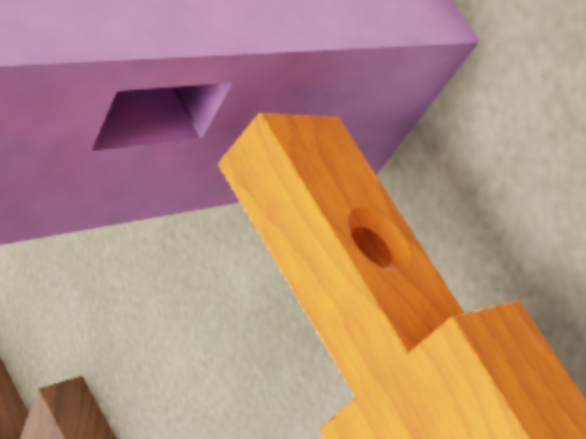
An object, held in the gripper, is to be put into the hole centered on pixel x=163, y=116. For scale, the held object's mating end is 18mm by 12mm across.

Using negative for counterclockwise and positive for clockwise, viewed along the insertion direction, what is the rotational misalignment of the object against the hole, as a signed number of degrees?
+11°

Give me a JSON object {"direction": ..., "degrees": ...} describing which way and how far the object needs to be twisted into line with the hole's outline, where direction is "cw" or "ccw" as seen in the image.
{"direction": "ccw", "degrees": 11}

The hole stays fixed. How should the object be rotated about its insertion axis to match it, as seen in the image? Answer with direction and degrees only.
counterclockwise 11 degrees

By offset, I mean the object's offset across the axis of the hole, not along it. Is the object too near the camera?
No

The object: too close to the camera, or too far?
Too far

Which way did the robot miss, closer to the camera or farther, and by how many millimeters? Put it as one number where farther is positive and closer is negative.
+10.2 mm

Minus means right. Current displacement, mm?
-13.4 mm

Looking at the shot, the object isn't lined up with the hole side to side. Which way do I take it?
Left
